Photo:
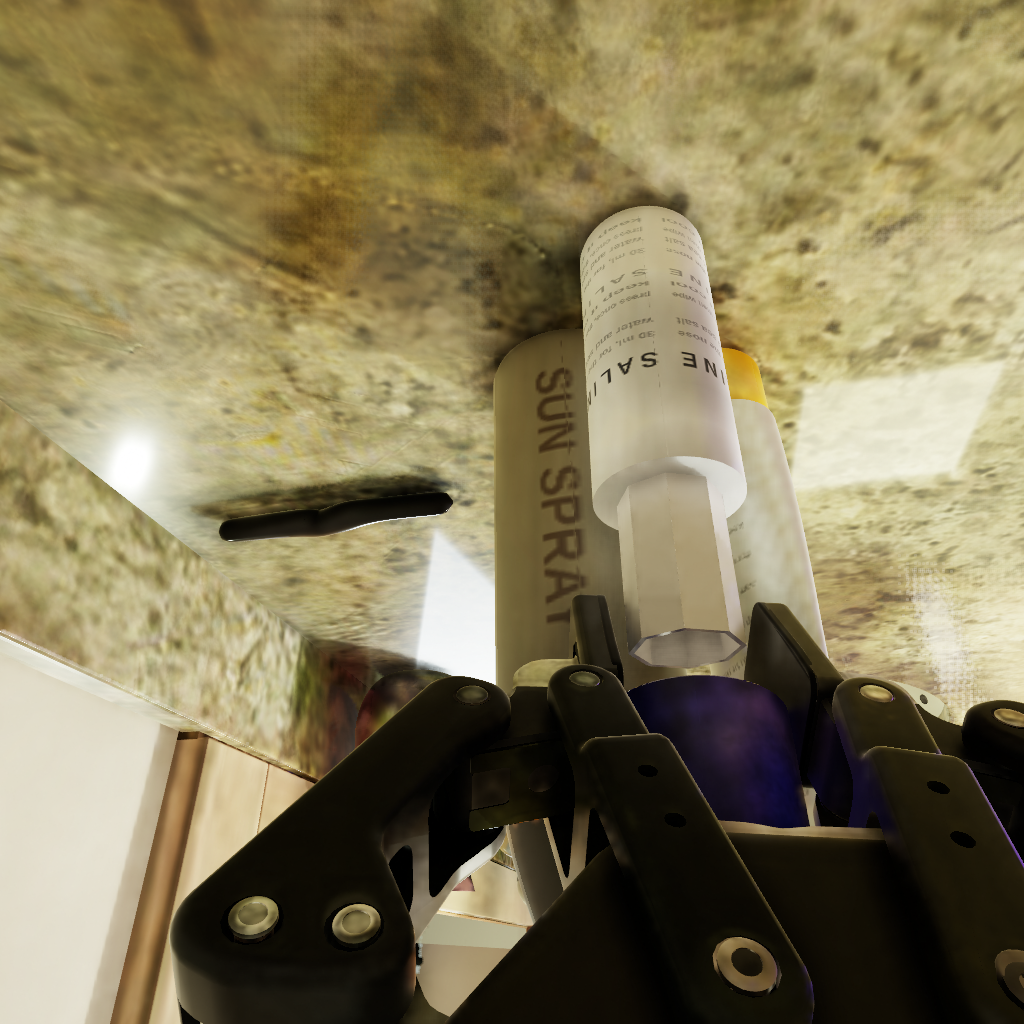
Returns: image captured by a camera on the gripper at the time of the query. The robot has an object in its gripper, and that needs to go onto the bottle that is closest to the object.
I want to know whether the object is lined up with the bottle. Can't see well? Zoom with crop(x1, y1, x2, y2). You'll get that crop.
crop(500, 580, 790, 870)
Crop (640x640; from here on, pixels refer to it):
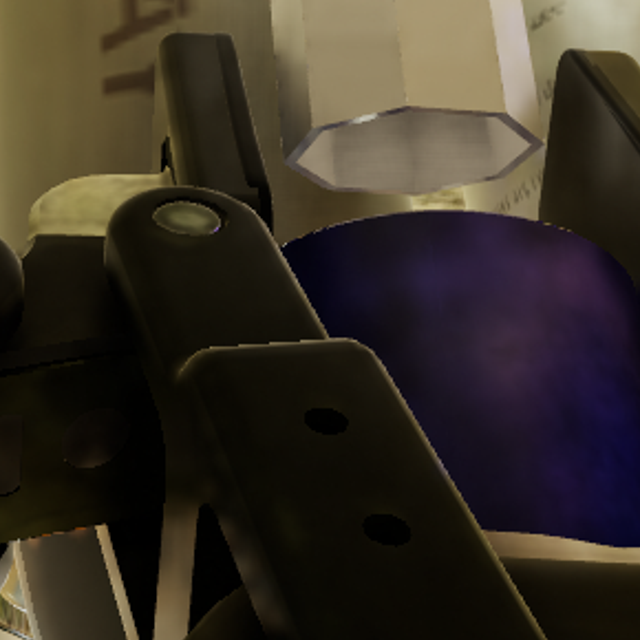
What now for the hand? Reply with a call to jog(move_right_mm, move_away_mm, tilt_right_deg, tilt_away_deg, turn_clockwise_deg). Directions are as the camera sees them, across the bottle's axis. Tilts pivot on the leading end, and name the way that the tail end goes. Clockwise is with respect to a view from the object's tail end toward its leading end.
jog(0.2, -0.4, 0, 12, 0)
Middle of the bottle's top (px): (411, 153)
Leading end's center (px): (427, 309)
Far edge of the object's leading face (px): (438, 396)
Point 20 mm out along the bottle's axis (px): (437, 373)
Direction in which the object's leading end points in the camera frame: [0.06, -0.73, 0.68]
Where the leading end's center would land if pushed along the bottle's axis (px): (409, 155)
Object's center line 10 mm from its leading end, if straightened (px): (441, 426)
